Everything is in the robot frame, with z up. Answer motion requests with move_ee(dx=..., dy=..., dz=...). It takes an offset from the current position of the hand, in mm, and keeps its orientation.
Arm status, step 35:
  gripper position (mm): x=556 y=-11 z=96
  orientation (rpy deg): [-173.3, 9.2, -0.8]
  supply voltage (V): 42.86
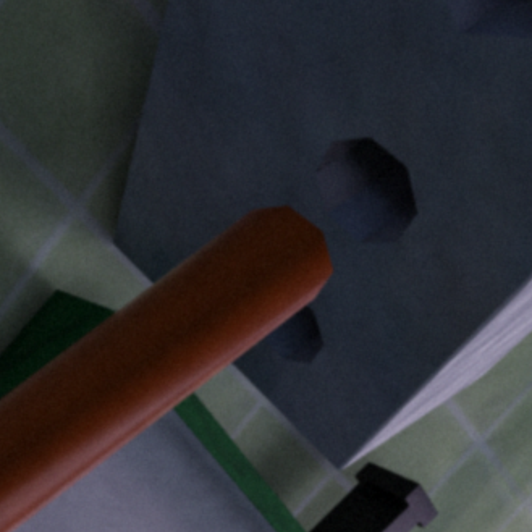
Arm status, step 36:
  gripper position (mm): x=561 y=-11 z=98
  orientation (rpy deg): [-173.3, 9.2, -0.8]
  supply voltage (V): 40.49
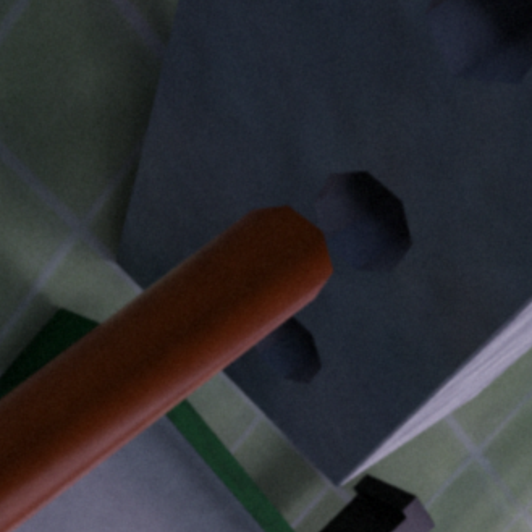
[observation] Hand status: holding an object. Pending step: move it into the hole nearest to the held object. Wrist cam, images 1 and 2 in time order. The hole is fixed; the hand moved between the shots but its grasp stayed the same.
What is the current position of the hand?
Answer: x=561 y=-11 z=98
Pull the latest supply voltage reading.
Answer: 40.49 V
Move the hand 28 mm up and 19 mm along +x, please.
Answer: move_ee(dx=19, dy=0, dz=28)
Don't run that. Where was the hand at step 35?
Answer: x=556 y=-11 z=96
